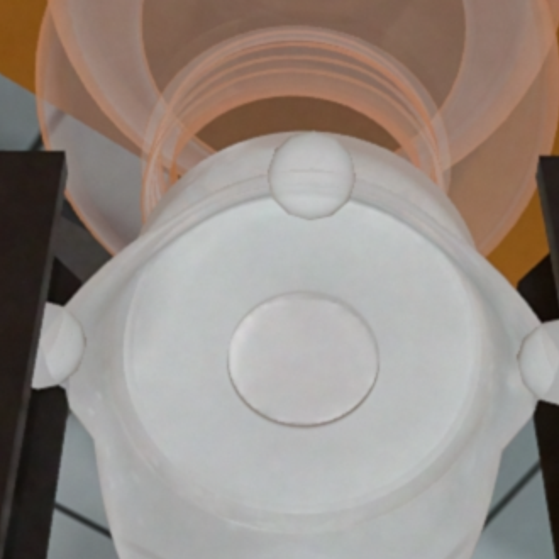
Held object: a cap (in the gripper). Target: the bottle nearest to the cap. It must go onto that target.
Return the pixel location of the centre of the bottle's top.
(292, 215)
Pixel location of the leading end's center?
(306, 301)
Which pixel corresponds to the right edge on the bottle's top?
(441, 221)
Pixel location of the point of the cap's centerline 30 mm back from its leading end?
(300, 437)
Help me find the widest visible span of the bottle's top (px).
298 px
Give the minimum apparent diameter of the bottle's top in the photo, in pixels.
256 px
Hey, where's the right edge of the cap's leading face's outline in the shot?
(482, 308)
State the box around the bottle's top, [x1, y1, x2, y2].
[141, 81, 439, 338]
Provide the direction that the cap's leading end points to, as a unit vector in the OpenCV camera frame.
[-0.05, -0.30, 0.95]
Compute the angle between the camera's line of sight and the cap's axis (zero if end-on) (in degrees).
23.5°
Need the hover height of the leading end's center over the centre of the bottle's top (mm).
22.6 mm
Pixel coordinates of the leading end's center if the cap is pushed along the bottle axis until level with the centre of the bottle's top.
(309, 201)
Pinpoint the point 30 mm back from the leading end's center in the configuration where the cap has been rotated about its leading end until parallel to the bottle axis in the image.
(299, 481)
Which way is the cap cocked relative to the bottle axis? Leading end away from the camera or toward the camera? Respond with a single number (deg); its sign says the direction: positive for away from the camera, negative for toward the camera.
8.9
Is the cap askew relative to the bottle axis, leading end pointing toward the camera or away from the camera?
Away
